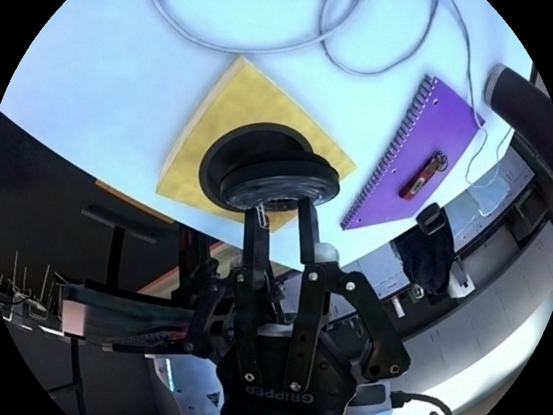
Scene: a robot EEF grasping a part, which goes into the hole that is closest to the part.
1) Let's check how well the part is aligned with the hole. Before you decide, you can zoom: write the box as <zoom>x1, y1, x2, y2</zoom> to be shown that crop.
<zoom>140, 20, 360, 240</zoom>
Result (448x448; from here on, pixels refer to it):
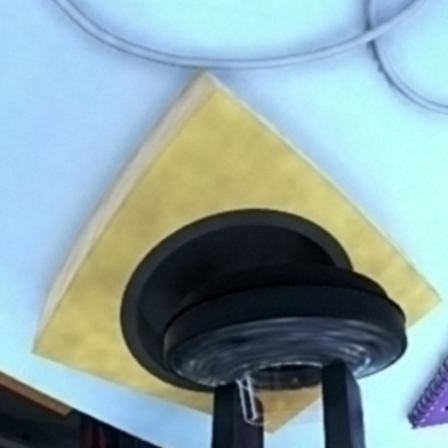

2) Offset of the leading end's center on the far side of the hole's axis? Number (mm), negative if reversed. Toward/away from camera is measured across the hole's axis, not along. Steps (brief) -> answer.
Leading end at (283, 317), hole at (242, 317)
Gap along the axis ≈ 15.8 mm
Pushed straight in, it lands at (272, 288)
Its miss has a component of 18.0 px closer to the camera
Scale that way ≈ 2.04 px/mm
Offset = 18.0 / 2.04 = 8.8 mm
Final answer: -8.8

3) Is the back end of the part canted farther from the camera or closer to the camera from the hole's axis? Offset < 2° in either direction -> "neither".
farther

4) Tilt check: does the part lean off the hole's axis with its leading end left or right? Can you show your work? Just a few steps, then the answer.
Leading end at (283, 317)
30 mm back along its center line: (290, 408)
If it were straight, that would be at (310, 388)
The difference has a component of 24.5 px left
At about 3.38 px/mm, that's 24.5 / 3.38 = 7.2 mm
Its back end leans asin(7.2 / 30) = 14° that way, so its leading end points right
Final answer: right

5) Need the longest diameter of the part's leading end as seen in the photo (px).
211

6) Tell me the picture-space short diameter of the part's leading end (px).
87

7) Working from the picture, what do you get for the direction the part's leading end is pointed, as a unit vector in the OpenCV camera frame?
[-0.06, -0.97, 0.25]

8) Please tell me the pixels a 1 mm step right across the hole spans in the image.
2.7

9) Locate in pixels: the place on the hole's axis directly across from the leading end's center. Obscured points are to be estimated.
(250, 347)
